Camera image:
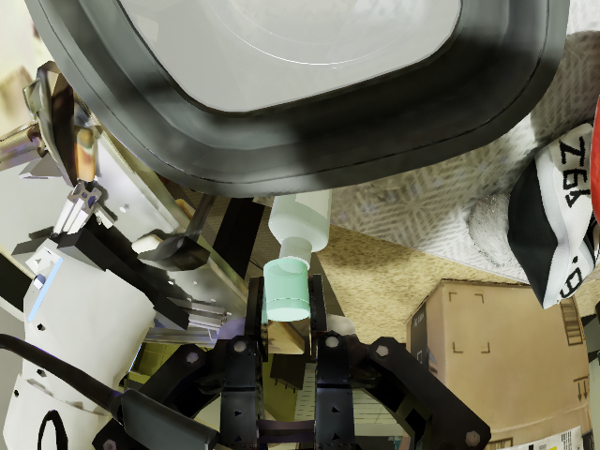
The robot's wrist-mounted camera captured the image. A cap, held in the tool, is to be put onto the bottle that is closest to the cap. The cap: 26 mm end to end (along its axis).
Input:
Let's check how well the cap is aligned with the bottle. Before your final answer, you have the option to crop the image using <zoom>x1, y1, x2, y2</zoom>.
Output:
<zoom>240, 230, 360, 350</zoom>
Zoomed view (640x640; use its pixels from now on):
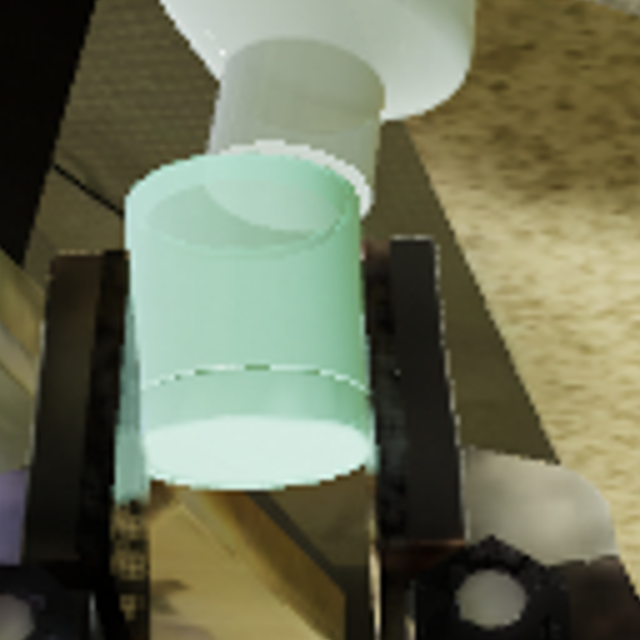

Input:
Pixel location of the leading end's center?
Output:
x=242, y=204

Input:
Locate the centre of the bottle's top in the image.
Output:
x=286, y=188

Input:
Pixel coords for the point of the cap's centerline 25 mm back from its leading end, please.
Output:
x=250, y=452

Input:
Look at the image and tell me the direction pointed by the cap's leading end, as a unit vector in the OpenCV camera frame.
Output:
[-0.05, -0.83, 0.55]

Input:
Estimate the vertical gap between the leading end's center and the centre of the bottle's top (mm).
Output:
8 mm

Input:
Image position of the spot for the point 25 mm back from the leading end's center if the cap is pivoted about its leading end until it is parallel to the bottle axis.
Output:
x=199, y=441

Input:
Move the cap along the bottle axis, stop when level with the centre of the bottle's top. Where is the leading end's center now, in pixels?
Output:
x=253, y=139

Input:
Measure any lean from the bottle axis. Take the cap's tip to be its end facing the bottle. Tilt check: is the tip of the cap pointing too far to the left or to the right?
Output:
left

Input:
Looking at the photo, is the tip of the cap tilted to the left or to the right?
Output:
To the left.

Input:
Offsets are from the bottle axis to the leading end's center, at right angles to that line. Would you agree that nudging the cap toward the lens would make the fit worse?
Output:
Yes

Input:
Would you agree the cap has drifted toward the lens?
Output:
Yes
